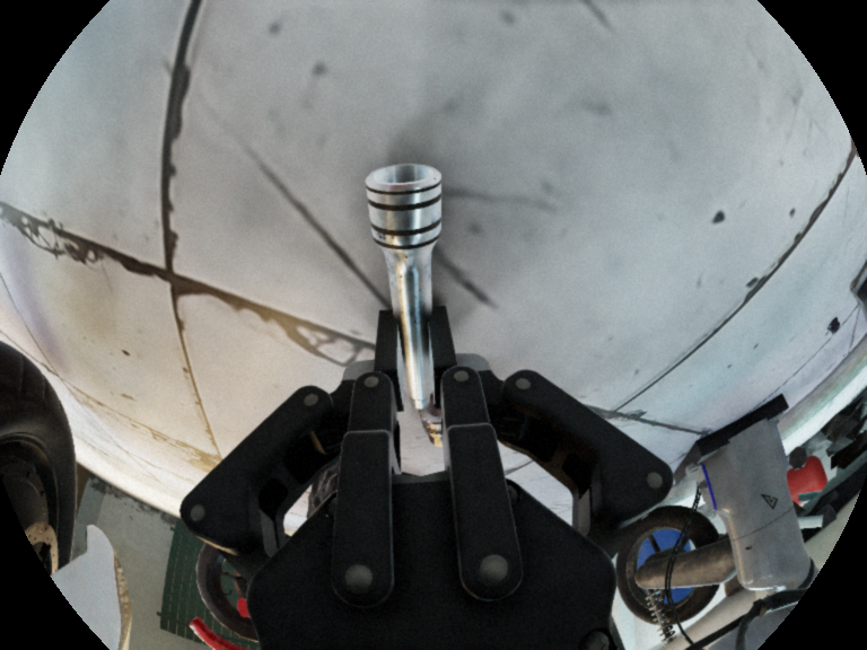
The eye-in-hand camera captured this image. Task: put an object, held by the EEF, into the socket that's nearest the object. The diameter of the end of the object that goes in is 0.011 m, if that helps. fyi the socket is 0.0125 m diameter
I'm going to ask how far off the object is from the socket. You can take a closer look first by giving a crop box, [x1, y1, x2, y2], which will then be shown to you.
[360, 340, 480, 460]
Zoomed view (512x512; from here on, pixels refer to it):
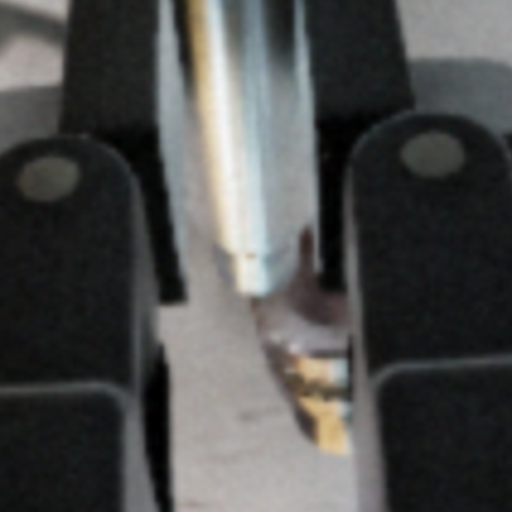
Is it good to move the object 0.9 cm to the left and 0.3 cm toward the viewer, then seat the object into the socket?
No. That move goes the wrong way. Swing the object's tail end 5 degrees to the left, pivoting on its leading end. Shift the object 0.9 cm to the right and 0.3 cm toward the viewer. Then push it straight in.
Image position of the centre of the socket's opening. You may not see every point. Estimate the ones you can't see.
(331, 284)
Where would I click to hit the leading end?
(257, 258)
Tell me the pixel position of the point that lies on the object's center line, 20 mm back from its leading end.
(249, 171)
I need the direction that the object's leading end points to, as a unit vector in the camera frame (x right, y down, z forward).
[0.01, 0.71, 0.71]
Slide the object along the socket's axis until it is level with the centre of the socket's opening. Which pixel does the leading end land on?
(262, 278)
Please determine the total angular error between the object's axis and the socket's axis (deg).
5
